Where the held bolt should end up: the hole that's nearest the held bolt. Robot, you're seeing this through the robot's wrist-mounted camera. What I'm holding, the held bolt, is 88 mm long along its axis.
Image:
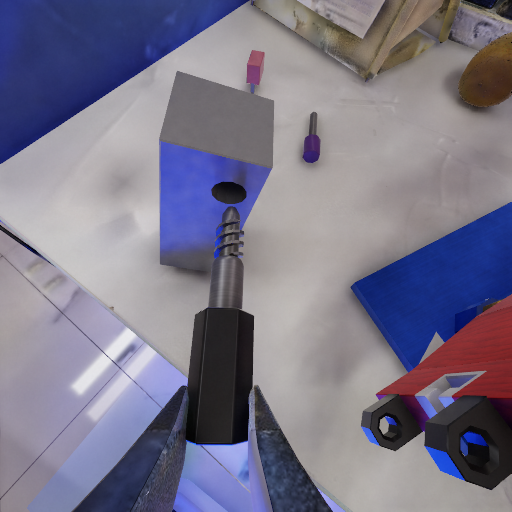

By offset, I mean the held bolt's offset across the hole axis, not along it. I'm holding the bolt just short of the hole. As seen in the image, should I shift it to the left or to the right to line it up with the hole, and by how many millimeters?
To the left, 1.8 mm
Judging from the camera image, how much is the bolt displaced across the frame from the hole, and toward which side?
1.8 mm toward the right
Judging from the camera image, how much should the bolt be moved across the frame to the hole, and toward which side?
1.8 mm toward the left
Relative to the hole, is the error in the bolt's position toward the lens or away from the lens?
Away from the lens
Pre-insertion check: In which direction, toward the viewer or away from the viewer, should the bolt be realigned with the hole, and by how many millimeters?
Toward the viewer, 6.3 mm
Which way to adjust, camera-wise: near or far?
Near.
